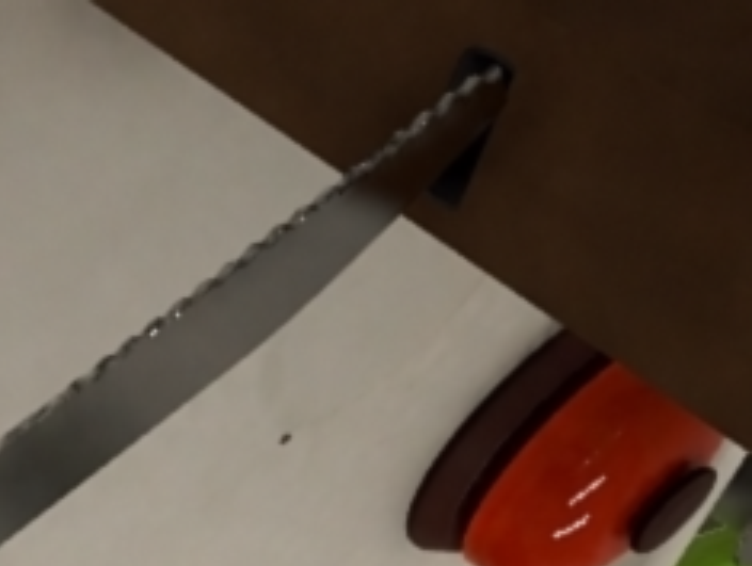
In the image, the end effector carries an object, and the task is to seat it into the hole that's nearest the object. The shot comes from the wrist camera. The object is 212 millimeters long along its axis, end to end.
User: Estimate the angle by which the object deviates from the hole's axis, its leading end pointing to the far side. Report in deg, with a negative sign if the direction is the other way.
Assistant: +3.6

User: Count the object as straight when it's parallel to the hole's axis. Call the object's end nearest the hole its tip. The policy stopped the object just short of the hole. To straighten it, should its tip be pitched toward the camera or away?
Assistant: Its tip should be pitched toward the camera.

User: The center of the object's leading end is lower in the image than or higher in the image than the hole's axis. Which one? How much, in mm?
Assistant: 0.2 mm higher

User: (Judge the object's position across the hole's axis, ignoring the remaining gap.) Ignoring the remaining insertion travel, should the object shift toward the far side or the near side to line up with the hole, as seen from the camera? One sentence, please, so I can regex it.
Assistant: It should shift toward the far side.

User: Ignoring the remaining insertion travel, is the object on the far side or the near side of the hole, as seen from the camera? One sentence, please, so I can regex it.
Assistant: It is on the near side.
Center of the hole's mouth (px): [460, 129]
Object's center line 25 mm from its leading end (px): [294, 253]
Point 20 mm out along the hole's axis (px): [299, 250]
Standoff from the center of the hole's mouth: 4.2 mm
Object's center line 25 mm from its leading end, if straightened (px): [284, 259]
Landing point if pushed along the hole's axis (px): [540, 67]
